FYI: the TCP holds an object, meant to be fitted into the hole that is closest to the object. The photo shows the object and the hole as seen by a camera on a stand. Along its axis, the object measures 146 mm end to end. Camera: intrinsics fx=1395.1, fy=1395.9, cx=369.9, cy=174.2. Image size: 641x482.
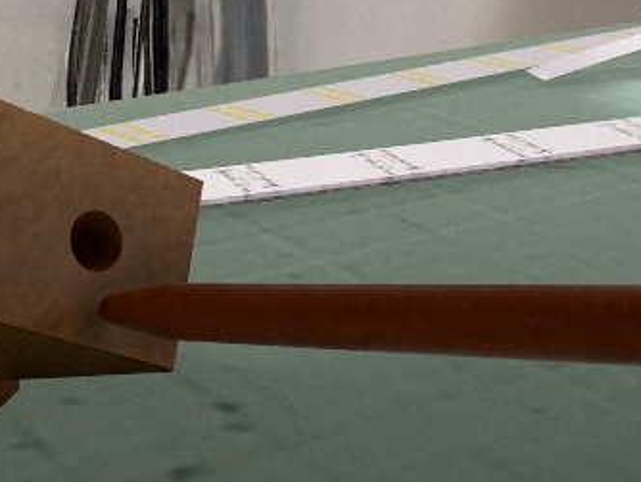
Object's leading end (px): (110, 309)
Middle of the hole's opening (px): (96, 240)
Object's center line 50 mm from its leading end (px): (419, 317)
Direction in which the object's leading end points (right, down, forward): [-0.72, 0.05, 0.69]
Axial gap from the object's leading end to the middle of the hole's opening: 2.3 mm
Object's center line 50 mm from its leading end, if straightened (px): (428, 277)
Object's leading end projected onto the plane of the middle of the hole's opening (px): (99, 310)
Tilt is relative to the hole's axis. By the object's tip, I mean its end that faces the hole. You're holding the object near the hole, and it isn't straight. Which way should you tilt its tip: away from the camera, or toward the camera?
toward
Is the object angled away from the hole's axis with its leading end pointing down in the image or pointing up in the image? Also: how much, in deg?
Up, 4 degrees
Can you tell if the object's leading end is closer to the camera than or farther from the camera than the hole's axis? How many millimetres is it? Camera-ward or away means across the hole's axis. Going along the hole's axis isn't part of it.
Closer, 0.8 mm
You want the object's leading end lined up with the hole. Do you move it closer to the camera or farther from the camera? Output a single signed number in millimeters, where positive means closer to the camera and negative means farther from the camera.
-0.8
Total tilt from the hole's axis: 5 degrees
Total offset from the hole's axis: 8.5 mm
